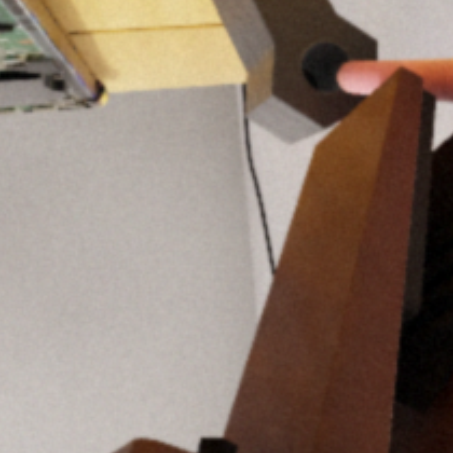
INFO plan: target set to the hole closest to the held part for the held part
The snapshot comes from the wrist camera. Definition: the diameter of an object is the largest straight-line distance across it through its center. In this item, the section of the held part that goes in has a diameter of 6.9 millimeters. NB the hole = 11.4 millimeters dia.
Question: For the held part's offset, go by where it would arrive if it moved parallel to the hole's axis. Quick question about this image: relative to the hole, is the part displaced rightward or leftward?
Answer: It's displaced rightward.
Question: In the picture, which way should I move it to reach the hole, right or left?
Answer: left
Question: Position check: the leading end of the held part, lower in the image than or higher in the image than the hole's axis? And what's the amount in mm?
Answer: lower, 3.1 mm
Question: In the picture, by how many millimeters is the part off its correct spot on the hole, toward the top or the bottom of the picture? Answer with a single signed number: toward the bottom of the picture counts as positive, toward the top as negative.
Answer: +3.1 mm
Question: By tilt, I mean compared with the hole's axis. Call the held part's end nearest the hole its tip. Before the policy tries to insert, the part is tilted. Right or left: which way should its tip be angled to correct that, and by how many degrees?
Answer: Right, 4.3 degrees
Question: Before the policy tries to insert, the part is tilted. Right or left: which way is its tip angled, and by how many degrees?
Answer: Left, 4.3 degrees
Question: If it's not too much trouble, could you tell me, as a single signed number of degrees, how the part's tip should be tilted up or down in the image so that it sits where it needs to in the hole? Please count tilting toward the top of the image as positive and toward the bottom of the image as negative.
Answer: -10.1°
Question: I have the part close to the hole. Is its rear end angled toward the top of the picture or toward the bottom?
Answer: Bottom
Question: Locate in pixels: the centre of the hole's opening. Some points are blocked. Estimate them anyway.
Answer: [327, 66]
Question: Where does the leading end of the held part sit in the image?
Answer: [348, 76]
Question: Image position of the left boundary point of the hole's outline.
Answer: [301, 65]
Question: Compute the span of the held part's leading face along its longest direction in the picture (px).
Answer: 28 px
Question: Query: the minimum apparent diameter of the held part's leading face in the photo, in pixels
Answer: 26 px
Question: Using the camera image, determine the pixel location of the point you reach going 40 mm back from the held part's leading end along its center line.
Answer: [428, 80]
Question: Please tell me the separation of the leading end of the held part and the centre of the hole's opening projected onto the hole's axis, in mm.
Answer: 5.7 mm
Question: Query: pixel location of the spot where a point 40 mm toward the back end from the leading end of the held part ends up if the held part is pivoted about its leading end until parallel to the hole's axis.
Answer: [412, 37]
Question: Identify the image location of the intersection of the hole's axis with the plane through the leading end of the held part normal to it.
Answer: [333, 62]
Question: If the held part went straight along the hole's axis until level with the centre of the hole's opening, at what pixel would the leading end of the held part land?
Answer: [341, 81]
